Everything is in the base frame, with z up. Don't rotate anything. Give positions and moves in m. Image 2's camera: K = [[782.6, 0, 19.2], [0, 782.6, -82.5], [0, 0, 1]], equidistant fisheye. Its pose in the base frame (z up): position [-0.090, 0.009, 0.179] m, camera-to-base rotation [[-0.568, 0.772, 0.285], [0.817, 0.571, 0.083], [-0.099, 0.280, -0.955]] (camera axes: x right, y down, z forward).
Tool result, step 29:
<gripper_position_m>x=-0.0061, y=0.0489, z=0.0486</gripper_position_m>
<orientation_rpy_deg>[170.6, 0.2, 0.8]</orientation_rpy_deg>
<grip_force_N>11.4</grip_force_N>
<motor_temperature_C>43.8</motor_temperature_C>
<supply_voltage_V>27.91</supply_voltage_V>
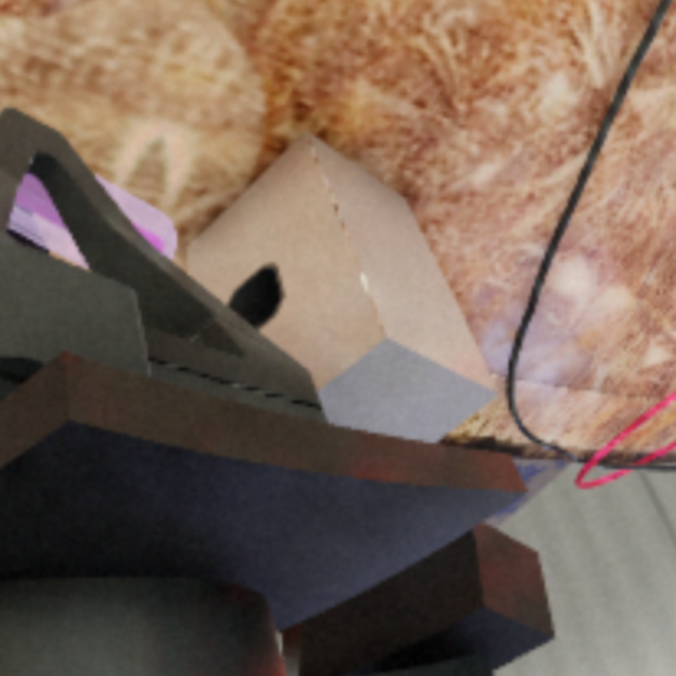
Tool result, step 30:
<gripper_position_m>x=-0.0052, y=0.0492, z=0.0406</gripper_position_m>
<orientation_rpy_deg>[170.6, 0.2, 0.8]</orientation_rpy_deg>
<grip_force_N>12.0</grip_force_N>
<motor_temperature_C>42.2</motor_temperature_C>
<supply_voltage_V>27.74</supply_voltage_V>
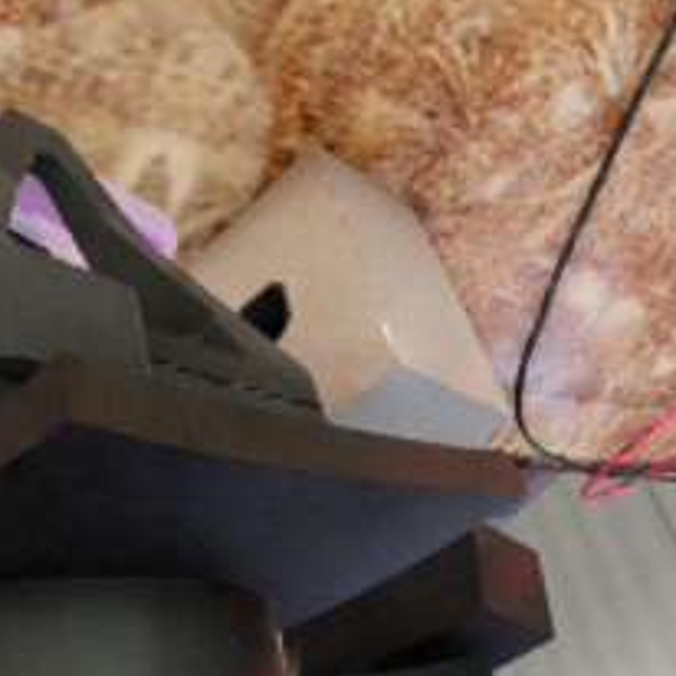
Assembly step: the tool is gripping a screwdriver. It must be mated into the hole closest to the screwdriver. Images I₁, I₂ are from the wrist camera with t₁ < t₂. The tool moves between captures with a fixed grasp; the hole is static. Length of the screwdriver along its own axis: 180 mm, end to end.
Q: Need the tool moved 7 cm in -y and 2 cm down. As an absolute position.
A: x=-0.0052, y=-0.0208, z=0.0206
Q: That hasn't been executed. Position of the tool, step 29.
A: x=-0.0061, y=0.0489, z=0.0486
